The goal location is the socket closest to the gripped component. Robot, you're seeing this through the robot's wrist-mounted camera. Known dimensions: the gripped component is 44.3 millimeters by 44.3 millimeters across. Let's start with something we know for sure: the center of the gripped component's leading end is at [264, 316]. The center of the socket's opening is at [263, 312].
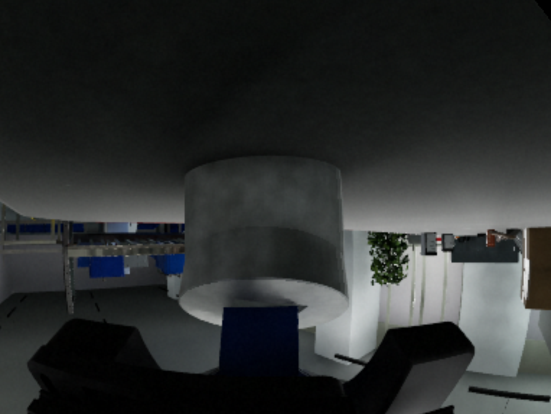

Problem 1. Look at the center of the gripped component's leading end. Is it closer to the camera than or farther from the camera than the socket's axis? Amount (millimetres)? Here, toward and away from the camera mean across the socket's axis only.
Hard to tell from this view: probably between 10 mm closer and 5 mm farther. A closer look or another angle would help.
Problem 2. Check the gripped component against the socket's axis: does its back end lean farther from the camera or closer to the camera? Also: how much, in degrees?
0.1° closer
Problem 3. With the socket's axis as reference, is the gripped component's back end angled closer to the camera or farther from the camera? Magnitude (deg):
0.1° closer
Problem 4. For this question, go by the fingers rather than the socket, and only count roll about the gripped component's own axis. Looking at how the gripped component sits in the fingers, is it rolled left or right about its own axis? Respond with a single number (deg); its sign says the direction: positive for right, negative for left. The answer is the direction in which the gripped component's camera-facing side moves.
-8.1
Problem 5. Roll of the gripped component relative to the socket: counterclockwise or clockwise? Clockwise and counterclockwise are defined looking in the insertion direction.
Counterclockwise
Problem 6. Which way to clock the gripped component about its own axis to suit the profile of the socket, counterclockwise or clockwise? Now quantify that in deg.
22.0° clockwise
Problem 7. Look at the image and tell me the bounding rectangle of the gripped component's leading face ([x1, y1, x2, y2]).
[222, 305, 298, 325]
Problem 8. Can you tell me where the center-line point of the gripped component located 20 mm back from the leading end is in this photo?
[263, 346]
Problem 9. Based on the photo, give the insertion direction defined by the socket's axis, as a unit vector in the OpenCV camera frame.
[0.06, -0.85, 0.52]
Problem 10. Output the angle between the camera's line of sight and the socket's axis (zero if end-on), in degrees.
73.5
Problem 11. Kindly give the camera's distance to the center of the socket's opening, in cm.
17.4 cm
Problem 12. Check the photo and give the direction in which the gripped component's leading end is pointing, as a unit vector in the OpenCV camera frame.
[0.05, -0.85, 0.52]
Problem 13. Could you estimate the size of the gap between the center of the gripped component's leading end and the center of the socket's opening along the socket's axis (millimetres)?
3
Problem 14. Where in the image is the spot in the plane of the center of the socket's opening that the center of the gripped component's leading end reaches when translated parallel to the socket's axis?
[264, 313]
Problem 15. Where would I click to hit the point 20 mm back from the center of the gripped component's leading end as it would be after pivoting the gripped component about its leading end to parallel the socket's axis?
[263, 346]
